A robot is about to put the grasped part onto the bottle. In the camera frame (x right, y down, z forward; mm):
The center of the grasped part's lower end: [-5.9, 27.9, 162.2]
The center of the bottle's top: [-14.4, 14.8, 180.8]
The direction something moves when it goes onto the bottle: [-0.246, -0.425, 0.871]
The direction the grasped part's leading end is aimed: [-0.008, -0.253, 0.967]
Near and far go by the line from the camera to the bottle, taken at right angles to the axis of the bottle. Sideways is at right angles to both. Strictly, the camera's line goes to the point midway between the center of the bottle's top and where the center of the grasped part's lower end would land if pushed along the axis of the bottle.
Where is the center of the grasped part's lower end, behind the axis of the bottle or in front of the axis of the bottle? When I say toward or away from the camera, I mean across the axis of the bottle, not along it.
Behind
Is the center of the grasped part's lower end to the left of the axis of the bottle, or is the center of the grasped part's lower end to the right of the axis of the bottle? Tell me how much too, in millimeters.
Right, 2 mm
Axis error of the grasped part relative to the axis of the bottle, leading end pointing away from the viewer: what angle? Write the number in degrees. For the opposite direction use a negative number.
15
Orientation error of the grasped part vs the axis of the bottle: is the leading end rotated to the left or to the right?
Right
